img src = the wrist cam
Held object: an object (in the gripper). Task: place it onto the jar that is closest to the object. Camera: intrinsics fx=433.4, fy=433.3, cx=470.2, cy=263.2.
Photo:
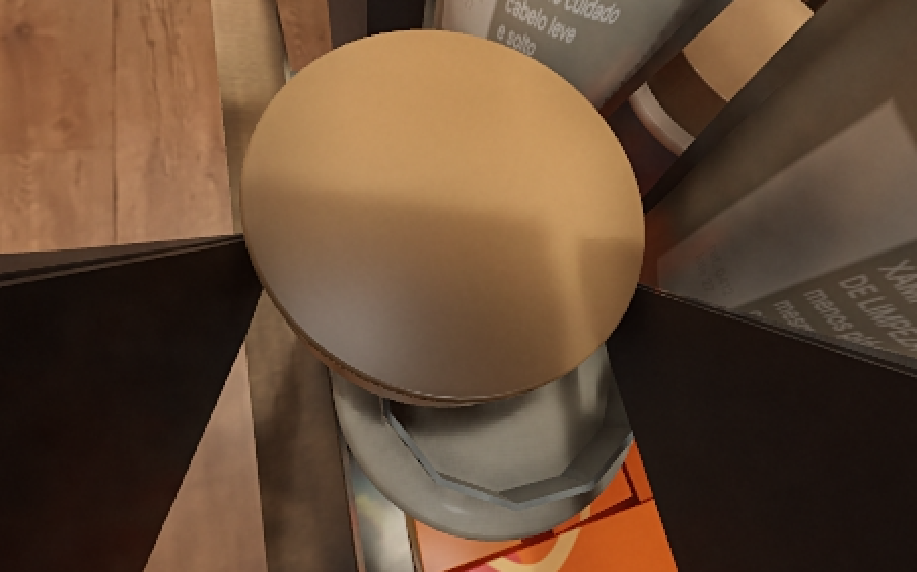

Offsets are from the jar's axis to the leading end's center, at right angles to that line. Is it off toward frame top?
Yes
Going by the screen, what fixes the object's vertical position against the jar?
Bring it lower
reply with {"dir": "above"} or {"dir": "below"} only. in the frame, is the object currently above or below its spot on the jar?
{"dir": "above"}
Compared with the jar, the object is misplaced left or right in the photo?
Left
